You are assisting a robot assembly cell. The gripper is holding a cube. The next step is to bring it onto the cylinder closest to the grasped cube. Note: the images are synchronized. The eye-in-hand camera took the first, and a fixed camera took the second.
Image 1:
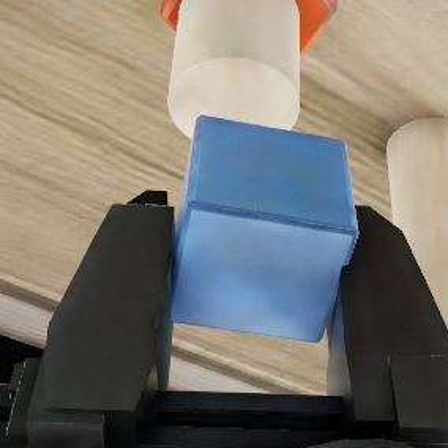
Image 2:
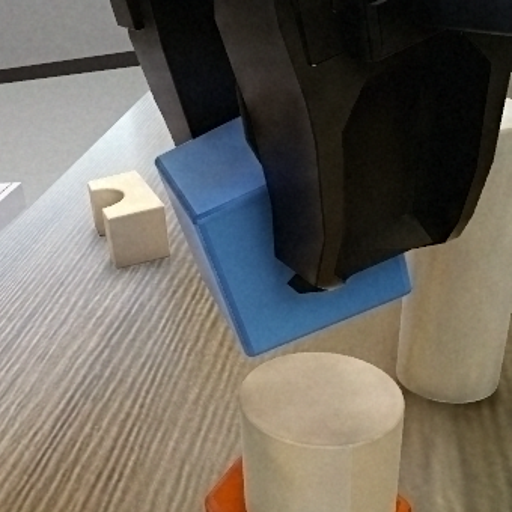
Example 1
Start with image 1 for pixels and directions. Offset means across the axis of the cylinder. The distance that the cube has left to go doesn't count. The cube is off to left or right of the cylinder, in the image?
Right
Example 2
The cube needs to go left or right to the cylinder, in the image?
Left
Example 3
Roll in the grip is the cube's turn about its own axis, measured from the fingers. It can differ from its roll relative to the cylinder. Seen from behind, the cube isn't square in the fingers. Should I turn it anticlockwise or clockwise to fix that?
anticlockwise
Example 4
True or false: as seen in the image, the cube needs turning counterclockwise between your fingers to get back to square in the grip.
True
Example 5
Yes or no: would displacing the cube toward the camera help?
No
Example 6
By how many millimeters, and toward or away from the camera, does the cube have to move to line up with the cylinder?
0.7 mm away from the camera.
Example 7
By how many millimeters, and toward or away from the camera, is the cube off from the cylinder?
0.7 mm toward the camera.
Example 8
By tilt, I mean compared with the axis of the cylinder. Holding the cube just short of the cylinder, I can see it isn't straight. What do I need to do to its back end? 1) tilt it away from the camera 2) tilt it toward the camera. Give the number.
1
